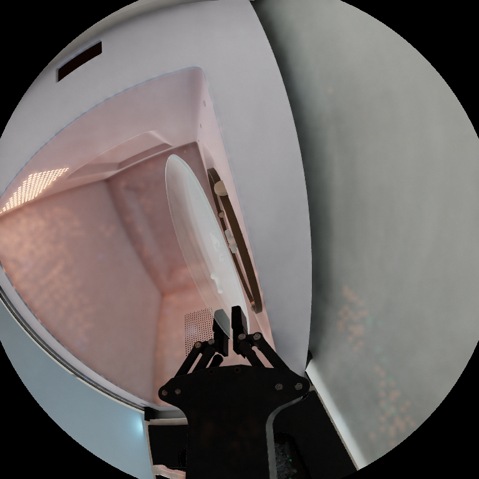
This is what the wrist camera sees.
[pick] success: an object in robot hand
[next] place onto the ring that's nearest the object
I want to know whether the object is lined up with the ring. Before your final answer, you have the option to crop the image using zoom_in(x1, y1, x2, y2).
zoom_in(100, 160, 370, 430)
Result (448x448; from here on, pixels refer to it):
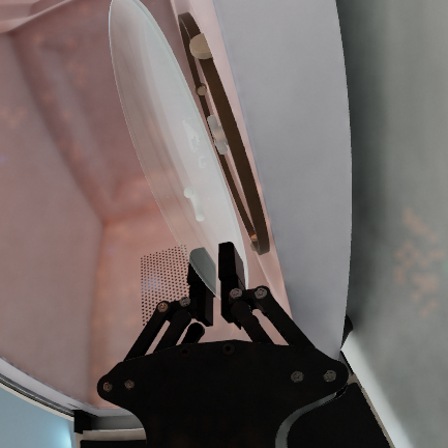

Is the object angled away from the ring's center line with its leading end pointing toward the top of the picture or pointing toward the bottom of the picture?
up

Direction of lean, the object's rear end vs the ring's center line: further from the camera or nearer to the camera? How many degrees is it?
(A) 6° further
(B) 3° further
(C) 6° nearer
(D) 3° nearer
A
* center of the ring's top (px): (215, 136)
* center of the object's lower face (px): (200, 141)
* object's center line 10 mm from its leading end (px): (187, 145)
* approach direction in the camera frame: [0.94, -0.32, 0.10]
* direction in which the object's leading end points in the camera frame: [0.93, -0.36, 0.01]
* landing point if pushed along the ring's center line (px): (214, 136)
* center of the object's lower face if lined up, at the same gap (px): (200, 141)
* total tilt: 6°
